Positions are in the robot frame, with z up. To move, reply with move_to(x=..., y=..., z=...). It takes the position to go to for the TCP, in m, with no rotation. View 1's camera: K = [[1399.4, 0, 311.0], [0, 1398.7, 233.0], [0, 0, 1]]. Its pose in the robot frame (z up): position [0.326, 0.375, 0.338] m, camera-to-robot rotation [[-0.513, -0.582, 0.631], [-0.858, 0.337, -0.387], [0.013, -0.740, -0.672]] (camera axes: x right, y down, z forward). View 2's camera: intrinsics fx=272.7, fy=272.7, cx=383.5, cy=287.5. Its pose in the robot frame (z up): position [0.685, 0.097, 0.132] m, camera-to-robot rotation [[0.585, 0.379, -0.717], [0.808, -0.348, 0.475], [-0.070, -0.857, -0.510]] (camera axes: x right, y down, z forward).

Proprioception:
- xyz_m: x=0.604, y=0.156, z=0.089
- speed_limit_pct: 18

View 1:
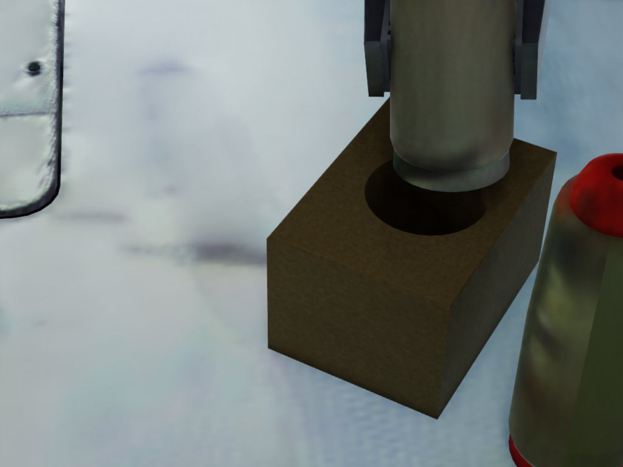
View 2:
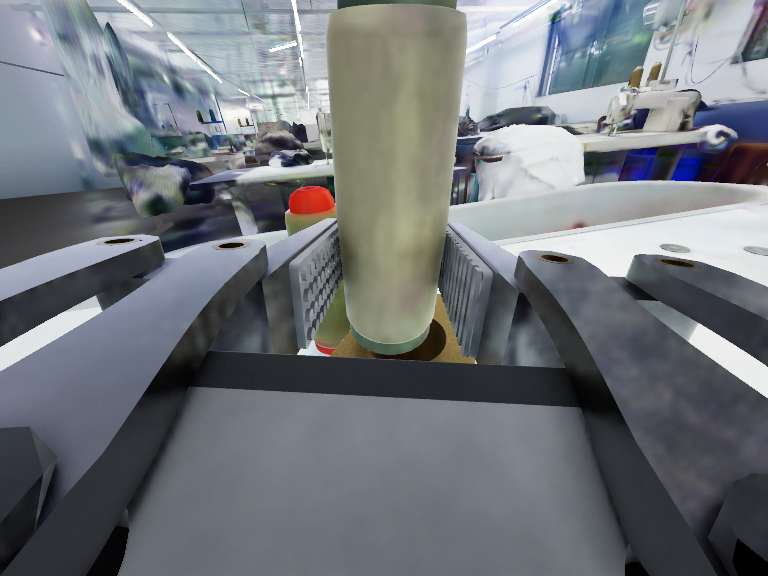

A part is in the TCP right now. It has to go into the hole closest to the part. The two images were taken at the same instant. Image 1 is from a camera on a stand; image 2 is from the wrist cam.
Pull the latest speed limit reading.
18%
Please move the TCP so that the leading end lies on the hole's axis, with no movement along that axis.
move_to(x=0.606, y=0.163, z=0.089)
